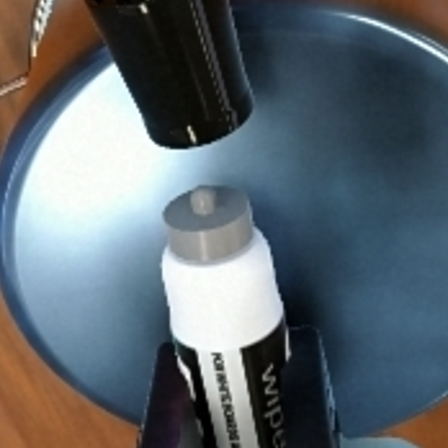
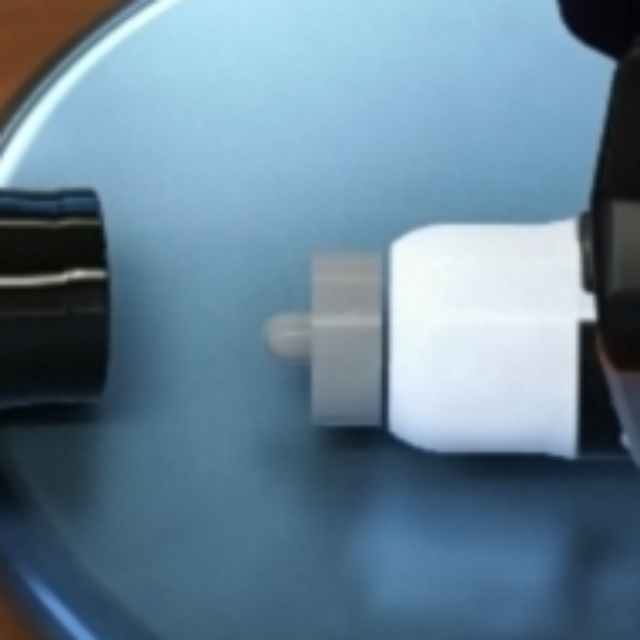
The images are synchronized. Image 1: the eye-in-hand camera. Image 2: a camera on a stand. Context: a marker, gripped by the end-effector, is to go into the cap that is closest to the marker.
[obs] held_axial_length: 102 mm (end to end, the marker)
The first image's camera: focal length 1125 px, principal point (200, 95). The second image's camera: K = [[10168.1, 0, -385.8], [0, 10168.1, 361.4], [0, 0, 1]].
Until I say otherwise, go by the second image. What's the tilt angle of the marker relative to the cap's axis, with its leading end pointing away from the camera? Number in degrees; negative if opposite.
9
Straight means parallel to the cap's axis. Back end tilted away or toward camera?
toward
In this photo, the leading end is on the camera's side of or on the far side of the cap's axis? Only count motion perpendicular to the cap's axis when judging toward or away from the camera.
camera's side
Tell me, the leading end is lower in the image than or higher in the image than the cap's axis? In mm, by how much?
3.6 mm lower
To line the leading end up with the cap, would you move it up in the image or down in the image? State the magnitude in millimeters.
3.6 mm up
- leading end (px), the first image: (201, 185)
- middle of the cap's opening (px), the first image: (201, 117)
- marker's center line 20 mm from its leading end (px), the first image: (223, 299)
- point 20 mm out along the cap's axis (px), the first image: (241, 229)
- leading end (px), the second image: (261, 337)
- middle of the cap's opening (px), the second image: (97, 294)
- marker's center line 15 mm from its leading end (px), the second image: (467, 338)
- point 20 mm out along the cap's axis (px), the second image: (369, 284)
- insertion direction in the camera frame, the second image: [-1.00, 0.03, -0.07]
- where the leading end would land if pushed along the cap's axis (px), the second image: (101, 343)
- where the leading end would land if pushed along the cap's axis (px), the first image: (176, 119)
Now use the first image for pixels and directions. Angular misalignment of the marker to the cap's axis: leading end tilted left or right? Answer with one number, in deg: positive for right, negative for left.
8
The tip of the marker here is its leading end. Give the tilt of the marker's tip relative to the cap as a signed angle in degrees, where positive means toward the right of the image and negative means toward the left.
+8°
